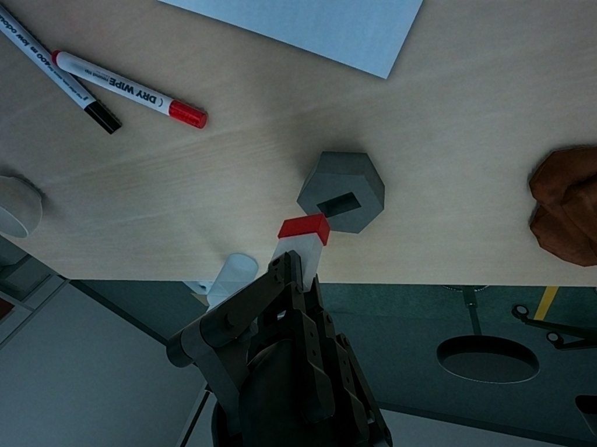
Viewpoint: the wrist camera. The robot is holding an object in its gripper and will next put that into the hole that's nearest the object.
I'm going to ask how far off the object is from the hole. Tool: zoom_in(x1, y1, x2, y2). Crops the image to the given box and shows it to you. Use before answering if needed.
zoom_in(230, 140, 380, 290)
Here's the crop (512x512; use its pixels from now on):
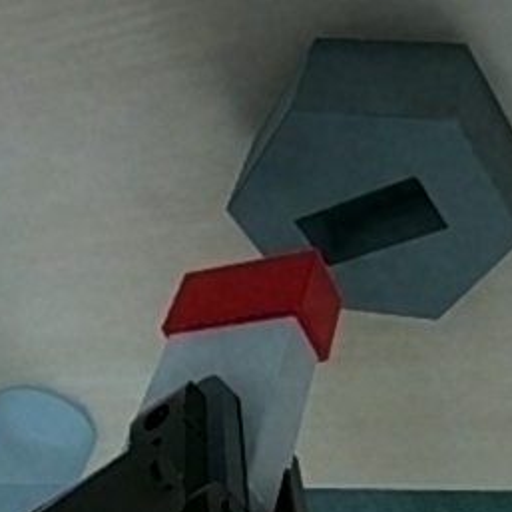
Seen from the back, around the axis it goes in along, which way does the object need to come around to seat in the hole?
Counterclockwise
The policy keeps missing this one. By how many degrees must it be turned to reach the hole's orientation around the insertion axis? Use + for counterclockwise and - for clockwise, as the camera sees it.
9.3°
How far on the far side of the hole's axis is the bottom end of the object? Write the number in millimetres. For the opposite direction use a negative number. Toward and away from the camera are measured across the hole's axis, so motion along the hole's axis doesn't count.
-0.9
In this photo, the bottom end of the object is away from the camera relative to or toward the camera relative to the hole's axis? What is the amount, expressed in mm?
Toward, 0.9 mm
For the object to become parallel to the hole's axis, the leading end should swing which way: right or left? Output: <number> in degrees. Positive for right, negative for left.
-0.3
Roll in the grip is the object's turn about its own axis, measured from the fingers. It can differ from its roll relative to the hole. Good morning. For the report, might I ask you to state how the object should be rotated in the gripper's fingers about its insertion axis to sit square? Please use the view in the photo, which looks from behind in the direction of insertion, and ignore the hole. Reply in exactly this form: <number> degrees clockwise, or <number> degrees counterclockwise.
12.6 degrees counterclockwise
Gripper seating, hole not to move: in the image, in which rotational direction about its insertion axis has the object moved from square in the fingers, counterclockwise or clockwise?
Clockwise
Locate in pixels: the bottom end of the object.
(262,285)
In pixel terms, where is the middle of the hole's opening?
(369,224)
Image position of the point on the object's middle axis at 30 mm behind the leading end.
(233,374)
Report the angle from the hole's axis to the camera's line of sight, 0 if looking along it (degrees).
41.1°
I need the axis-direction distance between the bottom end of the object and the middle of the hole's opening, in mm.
34.7 mm
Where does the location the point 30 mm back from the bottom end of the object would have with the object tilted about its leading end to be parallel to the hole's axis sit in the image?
(233,375)
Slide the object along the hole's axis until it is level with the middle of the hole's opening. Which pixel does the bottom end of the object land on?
(290,200)
